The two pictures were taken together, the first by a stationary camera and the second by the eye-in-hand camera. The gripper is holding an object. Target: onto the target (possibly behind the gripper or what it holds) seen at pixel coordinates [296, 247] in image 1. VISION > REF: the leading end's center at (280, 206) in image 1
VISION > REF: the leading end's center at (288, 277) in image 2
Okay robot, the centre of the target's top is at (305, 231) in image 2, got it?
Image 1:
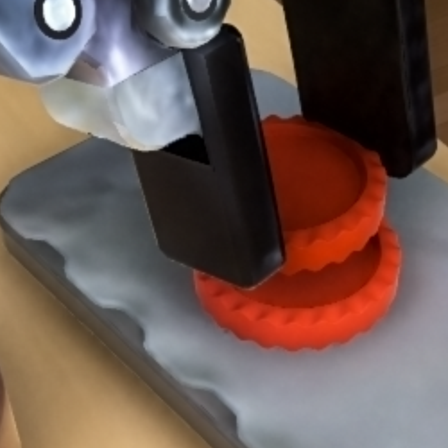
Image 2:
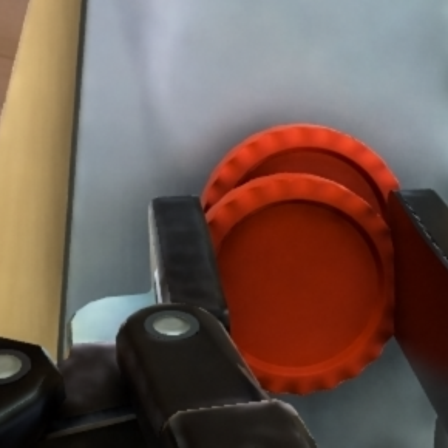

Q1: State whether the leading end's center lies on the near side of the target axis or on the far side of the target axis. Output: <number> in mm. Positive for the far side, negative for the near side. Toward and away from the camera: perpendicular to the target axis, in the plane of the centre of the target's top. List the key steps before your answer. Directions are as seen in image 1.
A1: Image 1: leading end at (280, 206), target at (296, 247)
Image 2: leading end at (288, 277), target at (305, 231)
Let g be the gap along the axis, d the offset away from image 1's camera, and s the offset to the right in image 1
s ≈ -2.7 mm
In image 1 it looks 6.2 mm out along the axis: 0.73 g + 0.68 d + 0.01 s = 6.2
In image 2 it looks 6.8 mm across the axis (down is positive): 1.0 d - 0.09 s = 6.8
Solving: g = 2.4 mm, d = 6.6 mm
Final answer: +6.6

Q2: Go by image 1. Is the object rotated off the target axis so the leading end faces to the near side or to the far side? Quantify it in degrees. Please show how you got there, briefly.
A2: Leading end at (280, 206)
10 mm back along its center line: (280, 155)
If it were straight, that would be at (281, 155)
The difference has a component of 0.6 px to the far side
At about 4.19 px/mm, that's 0.6 / 4.19 = 0.1 mm
Its back end leans asin(0.1 / 10) = 1° that way, so its leading end points to the near side
Final answer: near side, 1 deg
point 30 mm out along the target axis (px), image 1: (303, 81)
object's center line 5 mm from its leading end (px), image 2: (294, 285)
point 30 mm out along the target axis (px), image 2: (352, 274)
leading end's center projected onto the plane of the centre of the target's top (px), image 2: (285, 274)
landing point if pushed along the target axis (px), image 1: (279, 218)

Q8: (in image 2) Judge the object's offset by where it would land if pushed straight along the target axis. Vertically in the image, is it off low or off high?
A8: Low

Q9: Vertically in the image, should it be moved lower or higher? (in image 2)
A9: Higher
